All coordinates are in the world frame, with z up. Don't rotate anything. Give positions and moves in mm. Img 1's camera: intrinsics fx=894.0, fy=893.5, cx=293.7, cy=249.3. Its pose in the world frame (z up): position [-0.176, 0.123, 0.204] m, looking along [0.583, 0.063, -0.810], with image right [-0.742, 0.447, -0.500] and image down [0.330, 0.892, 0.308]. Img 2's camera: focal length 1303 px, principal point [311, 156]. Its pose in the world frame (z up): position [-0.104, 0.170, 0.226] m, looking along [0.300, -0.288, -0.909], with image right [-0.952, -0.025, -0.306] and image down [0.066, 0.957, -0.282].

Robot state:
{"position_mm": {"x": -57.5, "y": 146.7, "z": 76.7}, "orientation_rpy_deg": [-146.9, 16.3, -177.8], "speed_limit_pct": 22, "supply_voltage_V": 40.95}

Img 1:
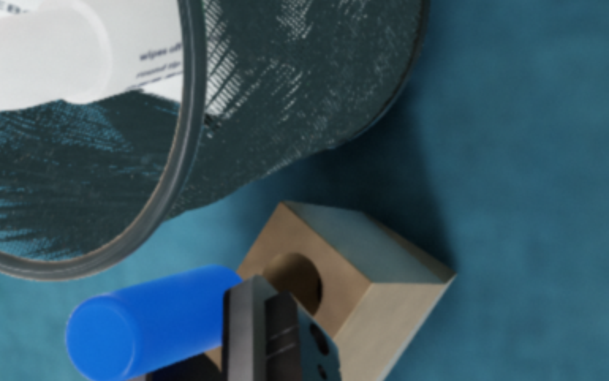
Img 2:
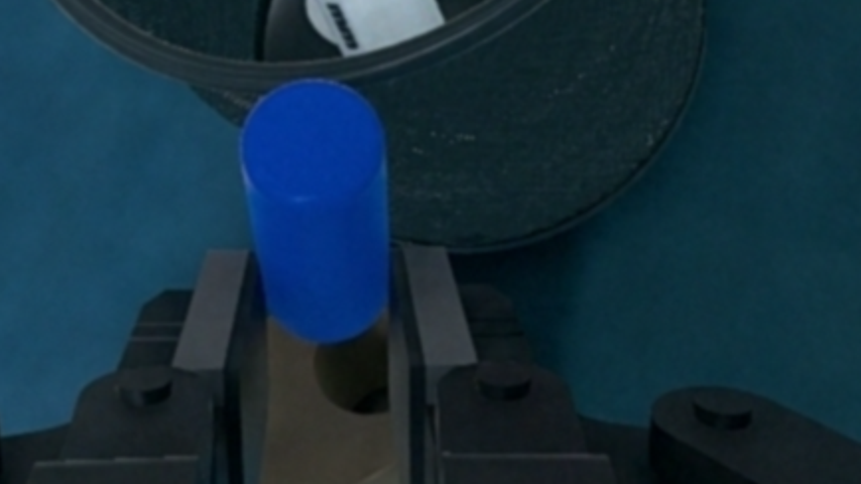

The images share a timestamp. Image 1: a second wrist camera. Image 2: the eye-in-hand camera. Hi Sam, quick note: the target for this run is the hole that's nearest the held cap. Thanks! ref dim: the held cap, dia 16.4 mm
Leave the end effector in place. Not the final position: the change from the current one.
{"x": 0.0, "y": 0.0, "z": 0.0}
